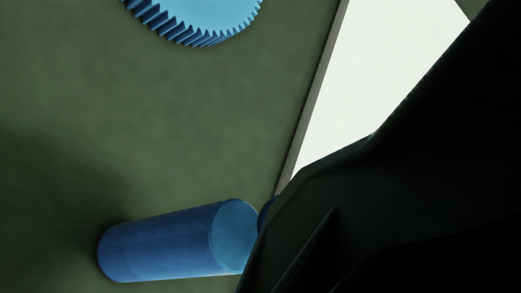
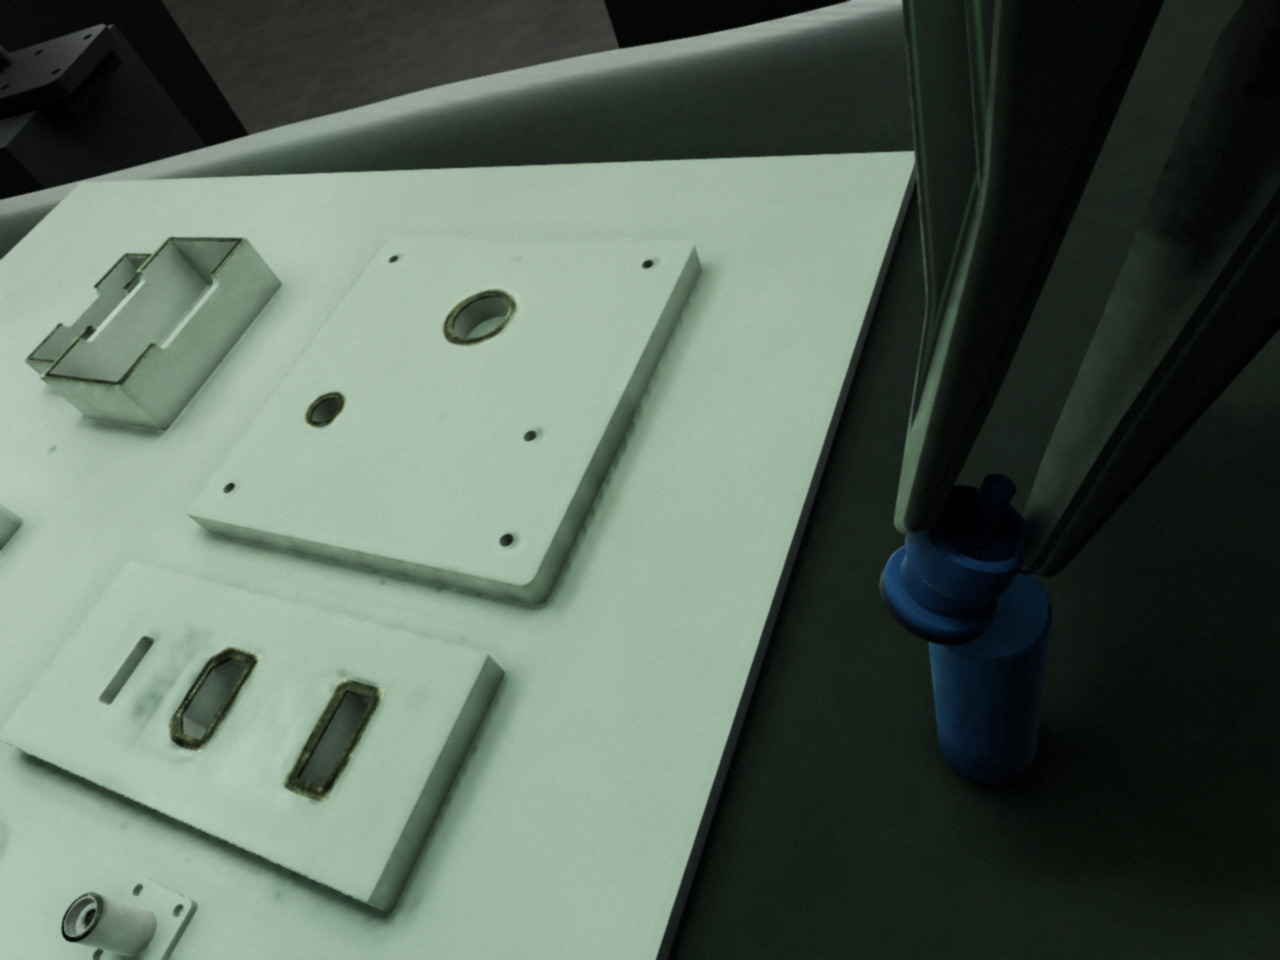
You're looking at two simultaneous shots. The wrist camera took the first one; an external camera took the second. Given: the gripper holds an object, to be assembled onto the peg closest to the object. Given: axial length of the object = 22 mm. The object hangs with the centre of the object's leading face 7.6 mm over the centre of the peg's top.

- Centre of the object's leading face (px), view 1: (287, 227)
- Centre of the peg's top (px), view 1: (239, 235)
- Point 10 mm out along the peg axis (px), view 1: (271, 230)
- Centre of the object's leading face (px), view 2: (933, 599)
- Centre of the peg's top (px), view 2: (987, 606)
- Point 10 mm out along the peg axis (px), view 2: (987, 568)
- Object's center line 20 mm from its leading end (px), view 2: (993, 496)
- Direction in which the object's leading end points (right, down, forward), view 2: [-0.09, 0.68, 0.73]
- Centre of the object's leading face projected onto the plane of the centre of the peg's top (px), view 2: (936, 626)
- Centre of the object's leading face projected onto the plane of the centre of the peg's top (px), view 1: (263, 230)
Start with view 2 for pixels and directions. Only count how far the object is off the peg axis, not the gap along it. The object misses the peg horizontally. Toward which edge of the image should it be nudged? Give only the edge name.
right
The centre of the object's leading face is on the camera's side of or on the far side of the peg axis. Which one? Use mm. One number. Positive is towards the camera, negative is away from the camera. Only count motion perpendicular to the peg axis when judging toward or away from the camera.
+3
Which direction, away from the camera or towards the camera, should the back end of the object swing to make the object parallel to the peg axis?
Towards
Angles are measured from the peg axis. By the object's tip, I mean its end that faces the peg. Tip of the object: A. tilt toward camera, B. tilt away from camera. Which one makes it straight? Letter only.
B
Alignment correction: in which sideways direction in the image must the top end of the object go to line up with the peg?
Left
